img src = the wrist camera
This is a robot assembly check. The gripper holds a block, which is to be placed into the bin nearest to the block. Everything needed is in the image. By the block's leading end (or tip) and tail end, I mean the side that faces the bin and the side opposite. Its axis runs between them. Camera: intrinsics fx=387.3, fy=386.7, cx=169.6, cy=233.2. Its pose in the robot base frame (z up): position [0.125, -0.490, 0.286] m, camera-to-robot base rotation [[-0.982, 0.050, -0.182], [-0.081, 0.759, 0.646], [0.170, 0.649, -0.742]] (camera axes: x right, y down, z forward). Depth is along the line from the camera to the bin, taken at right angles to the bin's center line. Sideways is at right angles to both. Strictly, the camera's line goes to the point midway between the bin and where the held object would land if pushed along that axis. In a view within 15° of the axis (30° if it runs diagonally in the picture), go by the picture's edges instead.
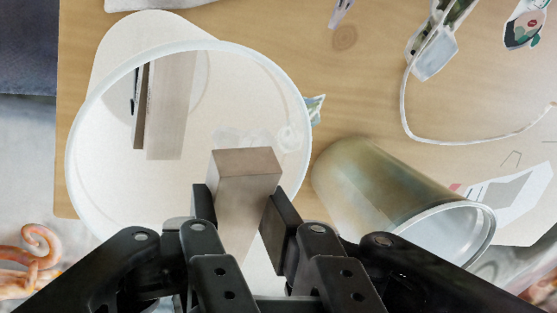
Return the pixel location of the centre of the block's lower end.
(224, 207)

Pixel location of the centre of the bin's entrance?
(192, 175)

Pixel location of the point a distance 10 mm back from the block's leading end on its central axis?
(229, 224)

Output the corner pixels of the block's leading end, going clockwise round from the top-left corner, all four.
(211, 148), (271, 145), (233, 248), (189, 253)

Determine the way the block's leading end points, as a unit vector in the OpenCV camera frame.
[-0.16, -0.81, 0.56]

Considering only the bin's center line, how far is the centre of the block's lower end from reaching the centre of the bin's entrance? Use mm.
12.4 mm

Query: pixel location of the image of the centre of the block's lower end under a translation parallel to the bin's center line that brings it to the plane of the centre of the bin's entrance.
(217, 192)

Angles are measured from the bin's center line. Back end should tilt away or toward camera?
toward

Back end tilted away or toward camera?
away

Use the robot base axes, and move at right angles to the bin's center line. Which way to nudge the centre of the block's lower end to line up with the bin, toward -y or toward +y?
-y

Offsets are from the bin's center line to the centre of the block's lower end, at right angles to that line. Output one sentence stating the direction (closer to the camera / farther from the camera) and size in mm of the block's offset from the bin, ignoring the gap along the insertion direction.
The block is 15.1 mm farther from the camera.

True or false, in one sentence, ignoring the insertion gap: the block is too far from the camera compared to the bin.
True, it is too far from the camera.

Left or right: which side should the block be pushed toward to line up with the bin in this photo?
left

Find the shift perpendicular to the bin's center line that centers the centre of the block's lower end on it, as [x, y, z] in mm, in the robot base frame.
[13.7, -10.0, 0.0]

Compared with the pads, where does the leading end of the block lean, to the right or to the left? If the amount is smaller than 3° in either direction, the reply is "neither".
left

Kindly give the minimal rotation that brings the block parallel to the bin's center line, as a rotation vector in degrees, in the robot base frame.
[14, 1, 0]
